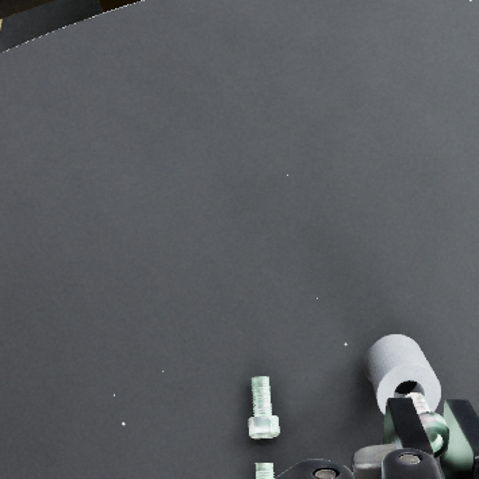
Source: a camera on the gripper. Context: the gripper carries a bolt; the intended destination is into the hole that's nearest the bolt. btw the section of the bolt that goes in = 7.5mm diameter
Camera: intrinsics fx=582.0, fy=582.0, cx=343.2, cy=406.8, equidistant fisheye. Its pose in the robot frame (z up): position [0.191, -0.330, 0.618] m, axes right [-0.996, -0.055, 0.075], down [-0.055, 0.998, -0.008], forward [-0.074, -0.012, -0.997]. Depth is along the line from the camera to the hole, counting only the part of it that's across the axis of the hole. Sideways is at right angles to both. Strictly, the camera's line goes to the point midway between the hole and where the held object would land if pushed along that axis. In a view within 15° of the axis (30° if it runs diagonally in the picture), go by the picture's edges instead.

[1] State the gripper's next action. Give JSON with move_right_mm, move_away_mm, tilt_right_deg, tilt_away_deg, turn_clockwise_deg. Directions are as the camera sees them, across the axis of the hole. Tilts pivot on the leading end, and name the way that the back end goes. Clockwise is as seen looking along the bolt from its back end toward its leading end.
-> {"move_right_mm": -0.3, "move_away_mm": 2.5, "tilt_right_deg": -1, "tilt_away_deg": -6, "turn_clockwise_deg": 0}
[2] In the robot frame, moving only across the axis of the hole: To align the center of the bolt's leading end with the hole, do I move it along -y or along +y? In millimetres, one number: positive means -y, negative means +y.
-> -2.2
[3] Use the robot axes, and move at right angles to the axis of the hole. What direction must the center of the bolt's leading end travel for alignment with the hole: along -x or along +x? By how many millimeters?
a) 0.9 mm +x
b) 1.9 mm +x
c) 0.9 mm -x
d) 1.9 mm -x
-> c
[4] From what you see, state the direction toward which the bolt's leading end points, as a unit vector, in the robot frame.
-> [0.07, -0.47, -0.88]
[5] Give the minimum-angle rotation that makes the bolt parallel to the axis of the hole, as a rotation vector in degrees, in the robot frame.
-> [5, 4, -2]
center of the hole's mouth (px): (409, 395)
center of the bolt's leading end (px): (413, 403)
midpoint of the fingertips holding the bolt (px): (423, 429)
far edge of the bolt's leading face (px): (417, 412)
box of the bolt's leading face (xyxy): [401, 392, 425, 413]
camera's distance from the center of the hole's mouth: 19.6 cm
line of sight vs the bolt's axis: 30.7°
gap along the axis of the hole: 12.9 mm
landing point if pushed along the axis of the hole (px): (407, 388)
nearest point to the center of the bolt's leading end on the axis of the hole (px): (415, 410)
